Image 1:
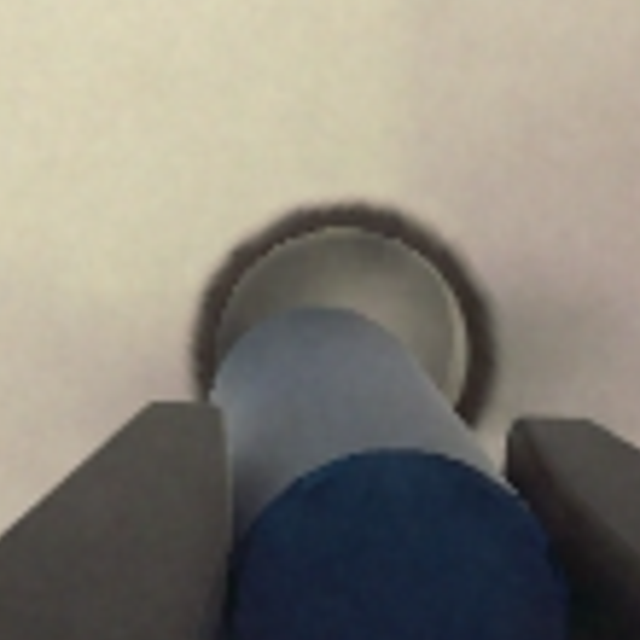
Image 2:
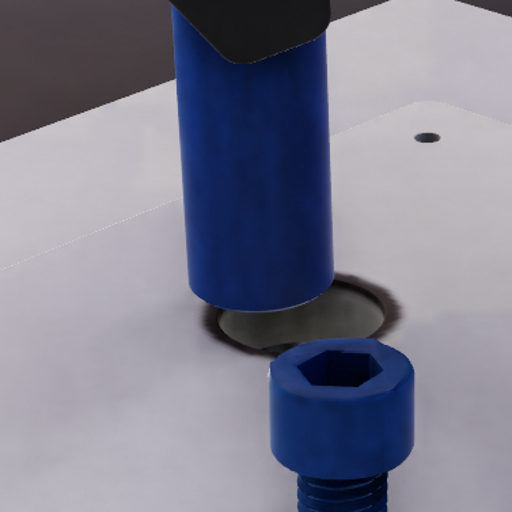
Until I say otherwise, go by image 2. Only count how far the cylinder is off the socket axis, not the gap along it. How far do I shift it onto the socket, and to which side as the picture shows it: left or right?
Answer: 4.2 mm to the right
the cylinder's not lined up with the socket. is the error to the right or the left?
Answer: to the left
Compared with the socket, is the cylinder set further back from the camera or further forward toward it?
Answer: Further back
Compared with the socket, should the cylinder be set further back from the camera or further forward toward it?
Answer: Further forward
